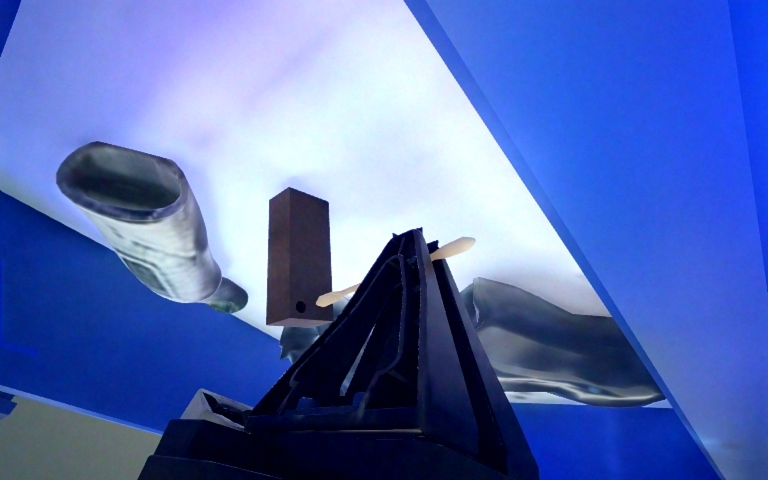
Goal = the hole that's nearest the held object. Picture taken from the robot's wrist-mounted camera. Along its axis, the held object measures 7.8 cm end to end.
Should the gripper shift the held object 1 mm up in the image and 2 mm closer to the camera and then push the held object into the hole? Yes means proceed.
No. That move goes the wrong way. Swing the held object's tail end 3° down in the image and 2° closer to the camera, pivoting on its leading end. Move the held object 1 mm up in the image and 2 mm farther from the camera. Then slide it straight in.
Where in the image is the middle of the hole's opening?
(300, 307)
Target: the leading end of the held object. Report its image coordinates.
(317, 303)
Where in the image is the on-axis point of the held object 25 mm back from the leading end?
(357, 287)
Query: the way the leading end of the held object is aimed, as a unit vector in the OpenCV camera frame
[-0.75, 0.36, 0.56]
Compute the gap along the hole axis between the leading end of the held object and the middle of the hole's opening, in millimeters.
14
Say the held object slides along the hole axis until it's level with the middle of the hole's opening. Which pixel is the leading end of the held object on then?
(297, 309)
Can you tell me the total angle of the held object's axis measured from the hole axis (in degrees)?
4
